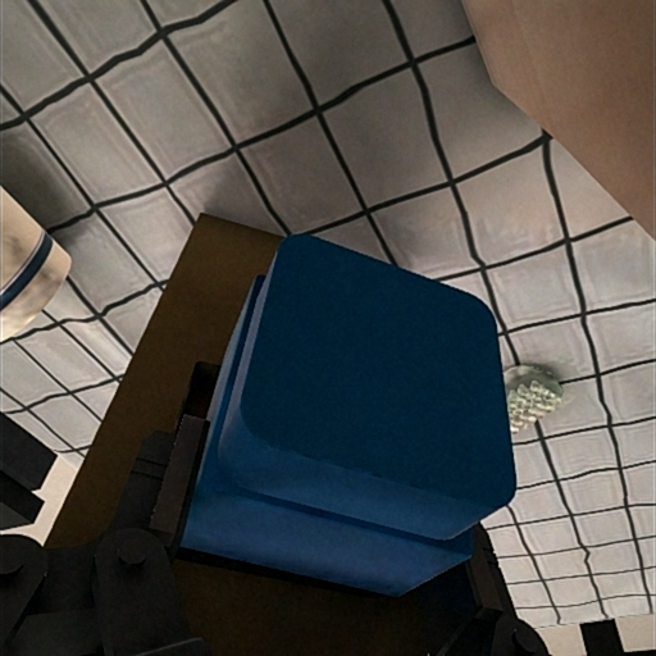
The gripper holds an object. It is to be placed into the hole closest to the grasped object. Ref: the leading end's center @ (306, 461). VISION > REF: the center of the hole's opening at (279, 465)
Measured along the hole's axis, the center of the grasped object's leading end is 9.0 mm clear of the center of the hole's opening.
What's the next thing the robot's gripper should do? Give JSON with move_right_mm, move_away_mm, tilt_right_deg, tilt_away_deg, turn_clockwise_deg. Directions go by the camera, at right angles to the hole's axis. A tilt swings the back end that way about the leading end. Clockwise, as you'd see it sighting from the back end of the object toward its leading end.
{"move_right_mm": -7.0, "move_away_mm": 0.8, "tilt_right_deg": -6, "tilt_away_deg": 5, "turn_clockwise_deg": 0}
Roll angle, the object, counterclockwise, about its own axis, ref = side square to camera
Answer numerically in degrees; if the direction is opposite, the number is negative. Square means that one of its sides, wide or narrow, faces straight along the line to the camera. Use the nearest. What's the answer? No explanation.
27
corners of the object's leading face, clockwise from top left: (226, 347), (404, 402), (401, 598), (169, 544)
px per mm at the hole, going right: 3.3
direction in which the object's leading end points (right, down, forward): [-0.35, 0.59, 0.72]
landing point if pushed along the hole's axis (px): (298, 477)
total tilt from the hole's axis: 8 degrees
